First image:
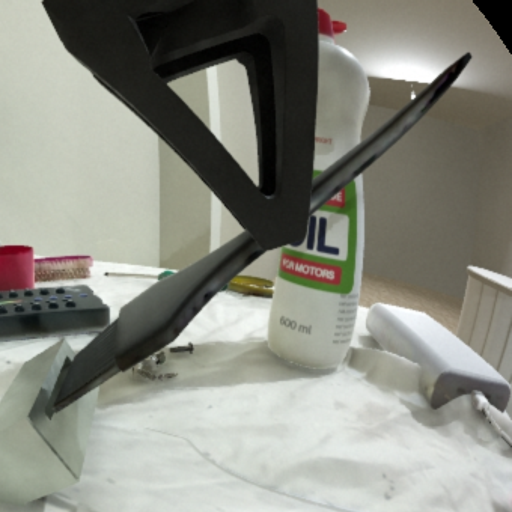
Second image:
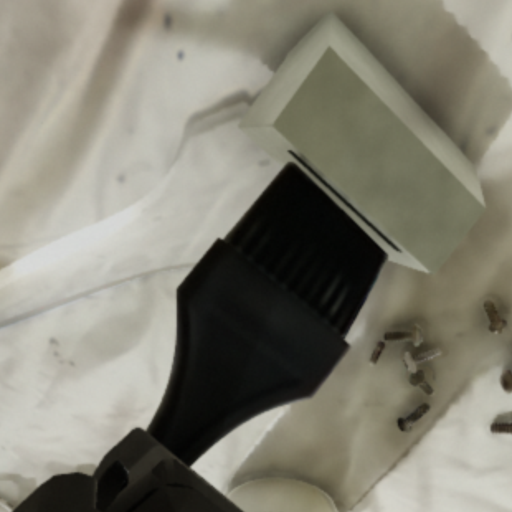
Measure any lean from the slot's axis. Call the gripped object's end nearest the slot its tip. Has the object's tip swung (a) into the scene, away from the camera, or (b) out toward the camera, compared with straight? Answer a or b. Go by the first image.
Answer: a

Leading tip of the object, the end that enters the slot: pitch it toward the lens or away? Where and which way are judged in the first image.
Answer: Toward the lens

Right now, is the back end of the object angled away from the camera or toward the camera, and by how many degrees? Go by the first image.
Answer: Toward the camera, 4.2 degrees

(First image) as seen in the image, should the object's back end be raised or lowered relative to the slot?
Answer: it should be lowered.

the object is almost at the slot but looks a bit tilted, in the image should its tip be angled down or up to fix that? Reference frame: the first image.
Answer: its tip should be angled up.

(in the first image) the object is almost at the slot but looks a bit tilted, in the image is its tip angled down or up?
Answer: its tip is angled down.
